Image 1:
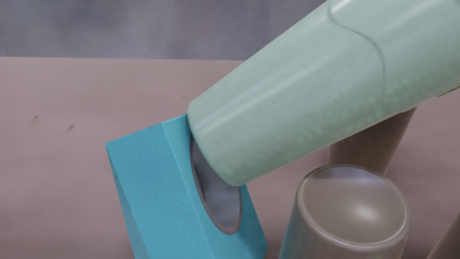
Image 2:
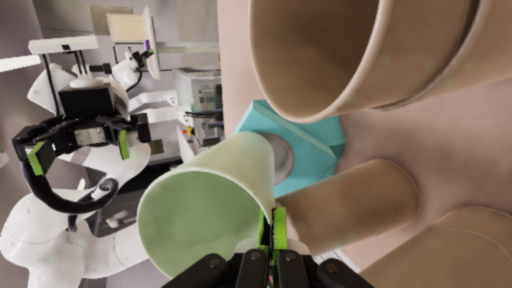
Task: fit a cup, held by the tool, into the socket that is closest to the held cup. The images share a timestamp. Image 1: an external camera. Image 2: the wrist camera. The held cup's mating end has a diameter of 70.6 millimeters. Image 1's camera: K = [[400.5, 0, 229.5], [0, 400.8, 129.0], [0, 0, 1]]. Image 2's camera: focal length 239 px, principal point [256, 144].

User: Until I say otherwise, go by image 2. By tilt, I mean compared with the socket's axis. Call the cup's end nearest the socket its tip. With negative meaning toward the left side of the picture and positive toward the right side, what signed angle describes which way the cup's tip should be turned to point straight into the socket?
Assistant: -8°
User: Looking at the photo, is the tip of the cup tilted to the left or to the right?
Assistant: To the right.
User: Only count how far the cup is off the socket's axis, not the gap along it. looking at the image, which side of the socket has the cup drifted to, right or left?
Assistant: left
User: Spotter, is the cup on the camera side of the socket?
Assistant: Yes
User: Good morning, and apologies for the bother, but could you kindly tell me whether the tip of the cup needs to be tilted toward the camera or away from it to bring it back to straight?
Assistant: Toward
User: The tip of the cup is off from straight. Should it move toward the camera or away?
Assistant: toward
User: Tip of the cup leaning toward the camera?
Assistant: No
